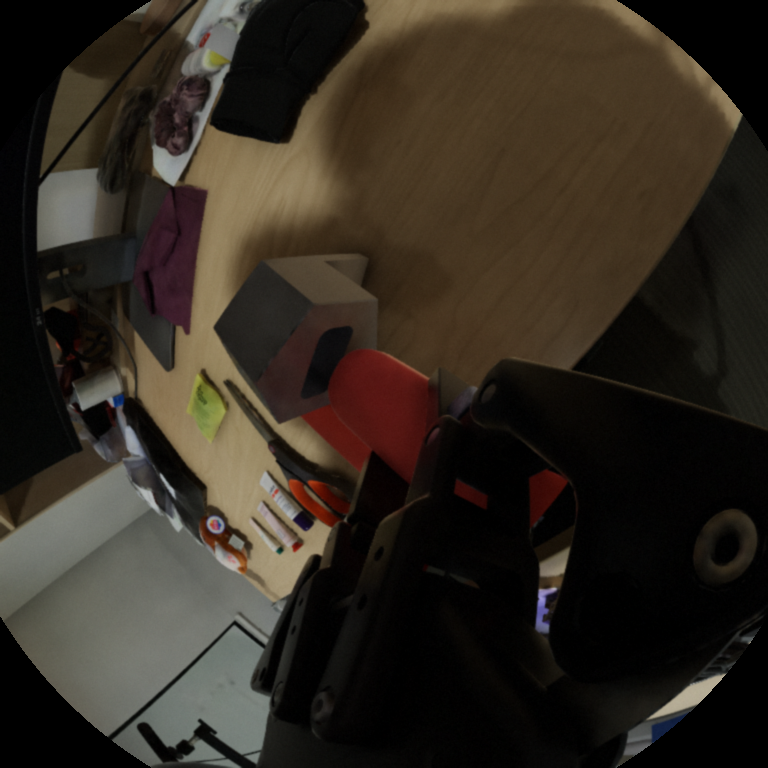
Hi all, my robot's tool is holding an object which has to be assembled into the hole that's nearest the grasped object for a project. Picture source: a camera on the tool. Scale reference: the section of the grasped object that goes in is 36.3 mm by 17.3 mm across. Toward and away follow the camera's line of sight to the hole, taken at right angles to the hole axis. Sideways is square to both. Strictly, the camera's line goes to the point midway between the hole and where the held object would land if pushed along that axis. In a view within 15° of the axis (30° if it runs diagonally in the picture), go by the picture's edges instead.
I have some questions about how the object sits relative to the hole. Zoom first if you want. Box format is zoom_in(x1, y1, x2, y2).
zoom_in(250, 270, 570, 590)
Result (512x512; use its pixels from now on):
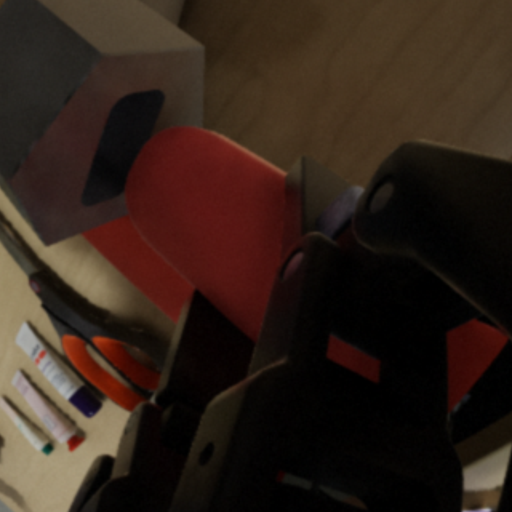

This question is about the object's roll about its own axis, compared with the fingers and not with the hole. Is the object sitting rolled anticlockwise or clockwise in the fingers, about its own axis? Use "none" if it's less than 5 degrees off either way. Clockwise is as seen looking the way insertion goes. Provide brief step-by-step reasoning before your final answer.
Across its leading end, its midline runs from (132, 188) to (163, 131)
Square in the fingers, that would run from (136, 188) to (159, 131)
So it's rolled about 11° clockwise
=> Clockwise

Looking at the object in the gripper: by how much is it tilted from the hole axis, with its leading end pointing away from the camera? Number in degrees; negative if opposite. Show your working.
If it were straight, the object would be seen about 62° from end-on
It's seen about 59° from end-on
Its tail end leans 62 - 59 = 3° nearer to the camera, so its leading end points further from the camera
=> +3

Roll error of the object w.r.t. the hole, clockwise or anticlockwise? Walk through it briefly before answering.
Across its leading end, its midline runs from (132, 188) to (163, 131)
Matched to the hole, that would run from (139, 187) to (156, 132)
So it's rolled about 20° clockwise
=> Clockwise

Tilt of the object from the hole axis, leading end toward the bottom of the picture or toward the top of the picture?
Down

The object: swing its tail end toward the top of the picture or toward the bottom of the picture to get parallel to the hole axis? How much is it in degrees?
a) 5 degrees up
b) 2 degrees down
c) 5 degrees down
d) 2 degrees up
c

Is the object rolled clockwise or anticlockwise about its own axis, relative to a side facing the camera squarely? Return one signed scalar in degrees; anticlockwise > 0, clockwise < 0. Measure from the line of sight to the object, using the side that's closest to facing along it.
+16

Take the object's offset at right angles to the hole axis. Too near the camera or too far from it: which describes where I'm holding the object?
Too far from it.

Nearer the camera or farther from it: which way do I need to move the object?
Nearer the camera.
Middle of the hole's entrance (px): (121, 150)
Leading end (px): (147, 160)
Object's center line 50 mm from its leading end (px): (283, 263)
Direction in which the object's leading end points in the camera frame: [-0.74, -0.54, 0.39]
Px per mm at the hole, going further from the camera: 1.8
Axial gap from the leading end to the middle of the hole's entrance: 2.7 mm
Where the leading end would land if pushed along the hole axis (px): (141, 154)
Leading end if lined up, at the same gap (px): (127, 156)
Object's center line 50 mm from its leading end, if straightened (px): (273, 277)
